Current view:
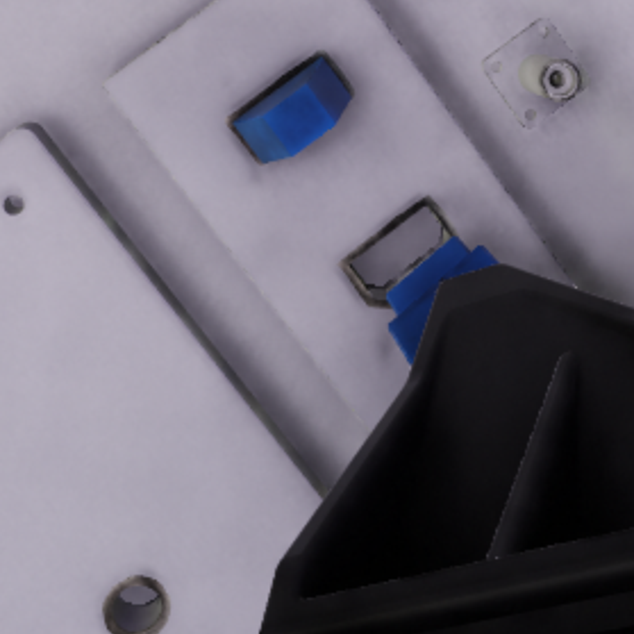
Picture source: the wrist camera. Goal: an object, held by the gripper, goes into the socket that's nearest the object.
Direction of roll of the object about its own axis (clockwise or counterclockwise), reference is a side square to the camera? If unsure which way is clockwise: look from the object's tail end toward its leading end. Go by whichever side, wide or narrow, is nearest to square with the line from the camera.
Counterclockwise
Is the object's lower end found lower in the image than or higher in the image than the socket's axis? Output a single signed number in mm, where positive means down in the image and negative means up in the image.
-0.4
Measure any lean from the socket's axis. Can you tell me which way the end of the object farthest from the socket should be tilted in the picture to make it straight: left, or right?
Left
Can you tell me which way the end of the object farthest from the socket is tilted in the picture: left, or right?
Right
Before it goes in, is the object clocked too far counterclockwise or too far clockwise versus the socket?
counterclockwise
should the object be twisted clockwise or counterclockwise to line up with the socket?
clockwise
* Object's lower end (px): [432, 279]
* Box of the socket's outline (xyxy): [351, 207, 452, 301]
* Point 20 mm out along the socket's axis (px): [424, 285]
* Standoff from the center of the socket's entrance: 17.7 mm
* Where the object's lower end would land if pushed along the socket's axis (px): [414, 254]
